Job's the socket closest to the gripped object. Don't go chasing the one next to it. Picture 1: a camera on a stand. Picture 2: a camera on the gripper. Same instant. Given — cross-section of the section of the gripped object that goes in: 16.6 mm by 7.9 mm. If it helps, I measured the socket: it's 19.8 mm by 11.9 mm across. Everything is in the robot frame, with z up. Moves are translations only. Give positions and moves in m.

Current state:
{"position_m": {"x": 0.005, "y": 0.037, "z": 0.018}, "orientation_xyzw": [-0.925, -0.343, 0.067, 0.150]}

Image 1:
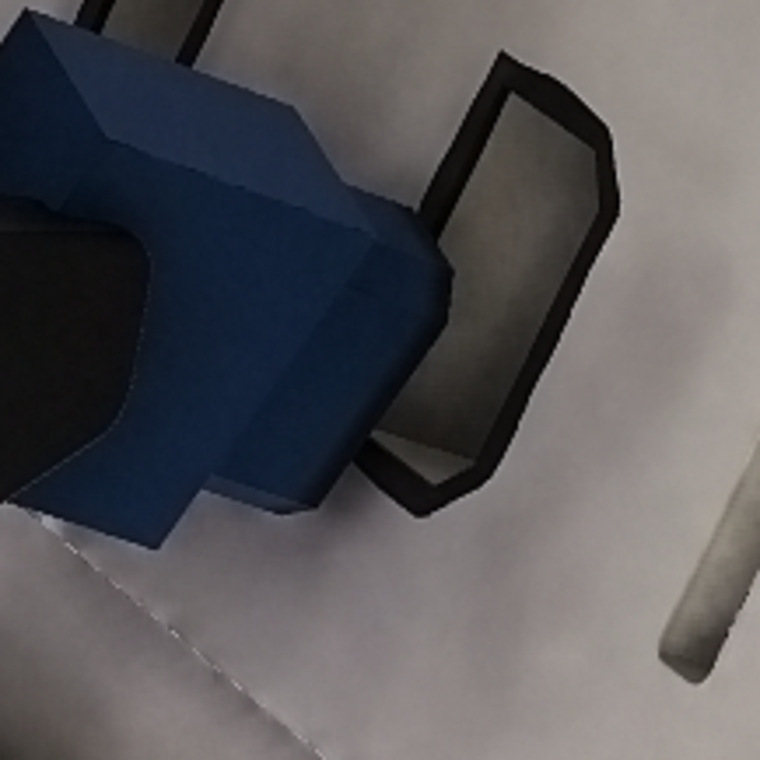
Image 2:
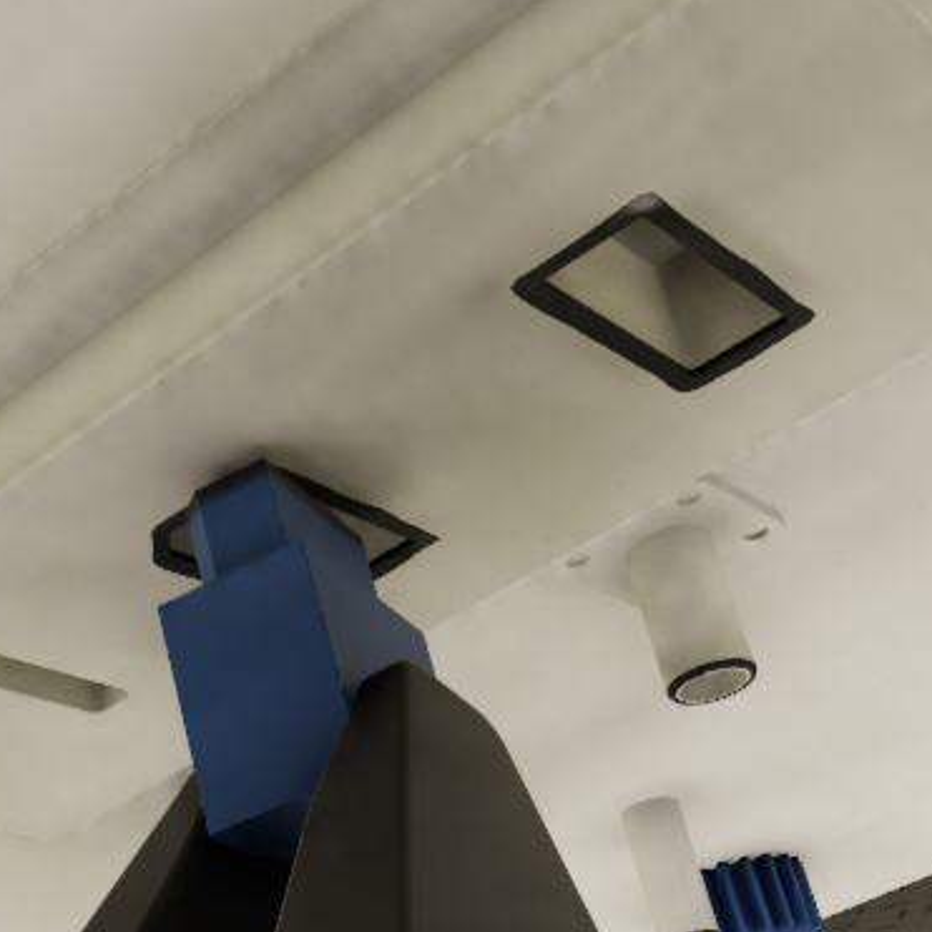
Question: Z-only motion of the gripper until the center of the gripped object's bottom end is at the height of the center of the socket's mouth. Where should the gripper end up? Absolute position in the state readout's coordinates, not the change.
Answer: {"x": 0.005, "y": 0.037, "z": 0.016}
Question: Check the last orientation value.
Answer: [-0.925, -0.343, 0.067, 0.150]
